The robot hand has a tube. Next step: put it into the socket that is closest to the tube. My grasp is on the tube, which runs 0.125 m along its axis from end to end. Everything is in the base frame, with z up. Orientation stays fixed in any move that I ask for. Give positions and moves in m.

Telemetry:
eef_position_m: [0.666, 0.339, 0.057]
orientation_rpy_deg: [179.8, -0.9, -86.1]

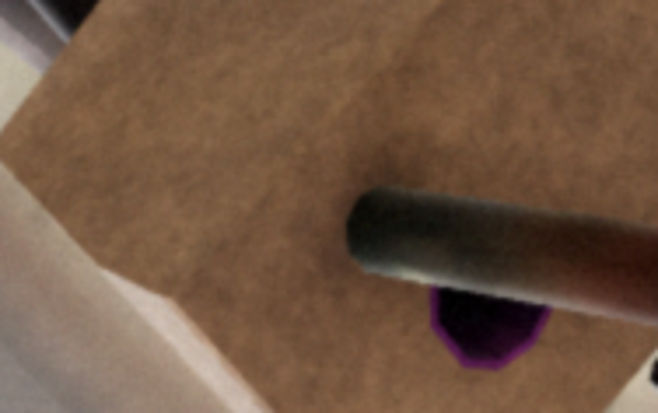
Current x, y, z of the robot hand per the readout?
[0.666, 0.339, 0.057]
